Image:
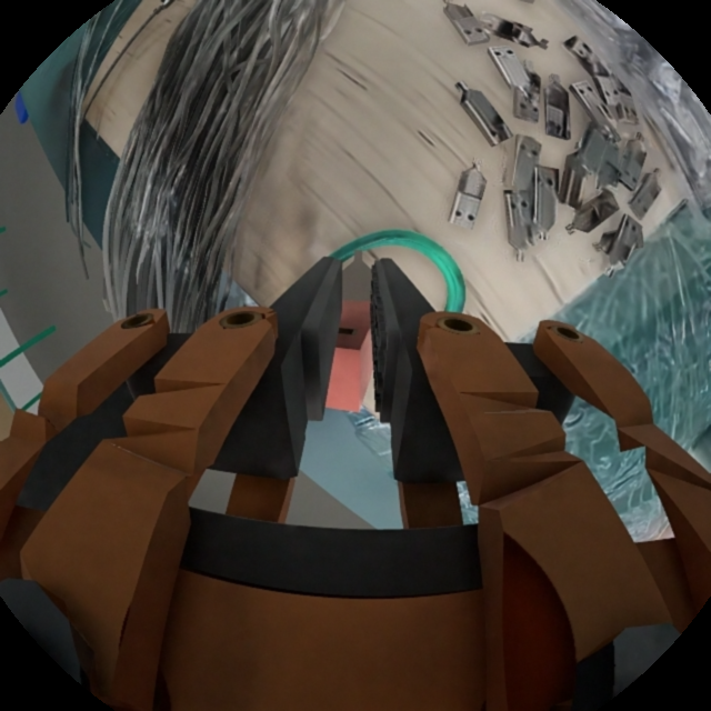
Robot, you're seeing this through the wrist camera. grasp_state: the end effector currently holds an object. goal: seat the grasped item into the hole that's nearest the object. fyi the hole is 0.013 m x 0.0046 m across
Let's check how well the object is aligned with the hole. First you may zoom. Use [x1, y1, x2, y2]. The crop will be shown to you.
[310, 250, 430, 370]
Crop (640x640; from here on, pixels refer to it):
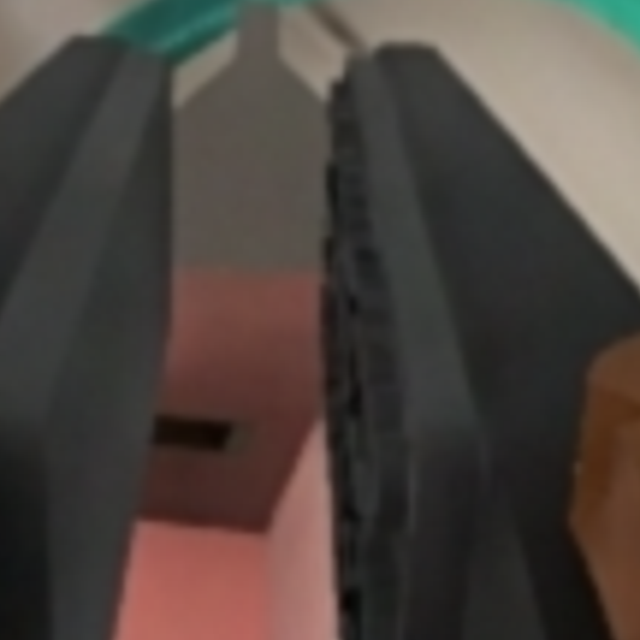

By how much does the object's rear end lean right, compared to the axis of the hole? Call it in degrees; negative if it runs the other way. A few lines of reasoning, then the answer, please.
Leading end at (245, 271)
10 mm back along its center line: (249, 126)
If it were straight, that would be at (246, 130)
The difference has a component of 4.9 px right
At about 14.88 px/mm, that's 4.9 / 14.88 = 0.3 mm
Its rear end leans asin(0.3 / 10) = 2° that way, so its leading end points left
=> 2

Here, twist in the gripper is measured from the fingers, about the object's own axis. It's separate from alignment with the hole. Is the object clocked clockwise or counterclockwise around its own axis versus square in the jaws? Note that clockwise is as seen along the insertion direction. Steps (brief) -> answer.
Across its leading end, its midline runs from (159, 268) to (333, 274)
Square in the fingers, that would run from (156, 268) to (334, 274)
So it's rolled about 11° clockwise
=> clockwise

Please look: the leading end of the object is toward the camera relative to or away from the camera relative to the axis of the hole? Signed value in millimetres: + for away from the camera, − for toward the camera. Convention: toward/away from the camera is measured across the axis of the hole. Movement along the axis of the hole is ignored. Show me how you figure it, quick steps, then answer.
Leading end at (245, 271), hole at (140, 428)
Gap along the axis ≈ 11.5 mm
Pushed straight in, it lands at (244, 423)
Its miss has a component of 3.2 px away from the camera
Scale that way ≈ 5.84 px/mm
Offset = 3.2 / 5.84 = 0.5 mm
=> 0.5

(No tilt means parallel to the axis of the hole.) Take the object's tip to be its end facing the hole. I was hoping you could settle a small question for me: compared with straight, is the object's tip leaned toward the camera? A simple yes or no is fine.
Yes

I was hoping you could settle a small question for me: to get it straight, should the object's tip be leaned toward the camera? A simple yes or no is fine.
No
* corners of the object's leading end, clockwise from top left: (152, 269), (166, 267), (337, 273), (328, 275)
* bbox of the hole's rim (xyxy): [43, 406, 236, 450]
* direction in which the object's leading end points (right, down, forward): [-0.03, 0.98, 0.21]
